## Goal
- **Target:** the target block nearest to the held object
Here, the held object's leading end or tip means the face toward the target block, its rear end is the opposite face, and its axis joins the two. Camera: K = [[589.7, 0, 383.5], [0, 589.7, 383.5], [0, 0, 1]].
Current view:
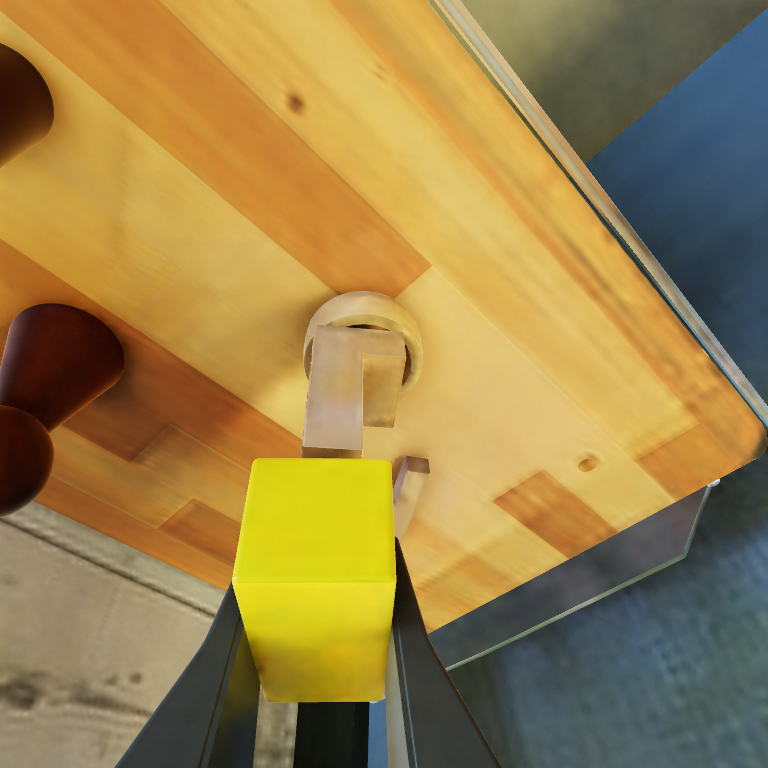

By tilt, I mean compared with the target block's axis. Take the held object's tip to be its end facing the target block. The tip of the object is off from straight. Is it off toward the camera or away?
toward
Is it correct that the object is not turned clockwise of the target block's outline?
Yes
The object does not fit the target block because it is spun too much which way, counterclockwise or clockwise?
counterclockwise
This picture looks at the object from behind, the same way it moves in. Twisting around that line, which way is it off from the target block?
Counterclockwise.
